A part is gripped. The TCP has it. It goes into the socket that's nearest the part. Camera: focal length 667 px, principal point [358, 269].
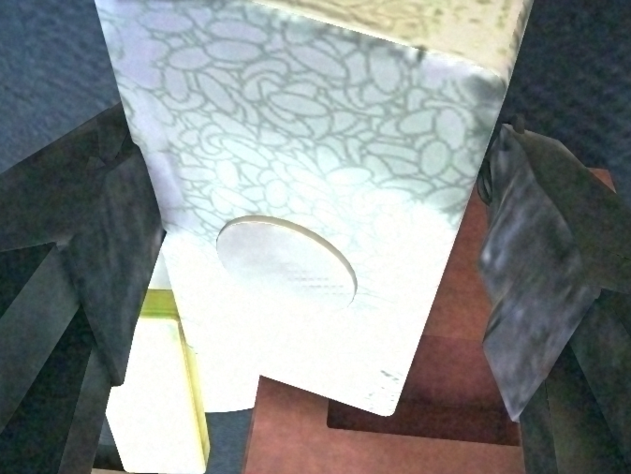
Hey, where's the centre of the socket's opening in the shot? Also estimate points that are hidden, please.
[435, 383]

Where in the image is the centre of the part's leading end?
[309, 333]

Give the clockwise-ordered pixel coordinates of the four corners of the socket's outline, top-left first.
[335, 325], [530, 345], [548, 449], [326, 427]

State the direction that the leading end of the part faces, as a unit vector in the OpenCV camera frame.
[-0.07, 0.56, 0.83]

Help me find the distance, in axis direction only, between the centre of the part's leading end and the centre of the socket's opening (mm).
8.1

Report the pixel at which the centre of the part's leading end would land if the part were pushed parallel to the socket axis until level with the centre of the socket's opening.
[307, 361]

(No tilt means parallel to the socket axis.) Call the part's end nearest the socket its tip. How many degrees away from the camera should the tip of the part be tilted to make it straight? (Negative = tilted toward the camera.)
-11°

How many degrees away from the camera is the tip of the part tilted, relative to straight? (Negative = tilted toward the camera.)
11°

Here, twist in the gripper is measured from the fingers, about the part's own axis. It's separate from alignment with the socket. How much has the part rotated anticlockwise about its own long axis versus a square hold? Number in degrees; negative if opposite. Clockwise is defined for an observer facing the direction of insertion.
-17

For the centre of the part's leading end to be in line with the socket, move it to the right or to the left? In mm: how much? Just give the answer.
23.7 mm right

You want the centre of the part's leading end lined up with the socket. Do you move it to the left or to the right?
right

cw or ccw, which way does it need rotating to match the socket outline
ccw

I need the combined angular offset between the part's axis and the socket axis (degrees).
11
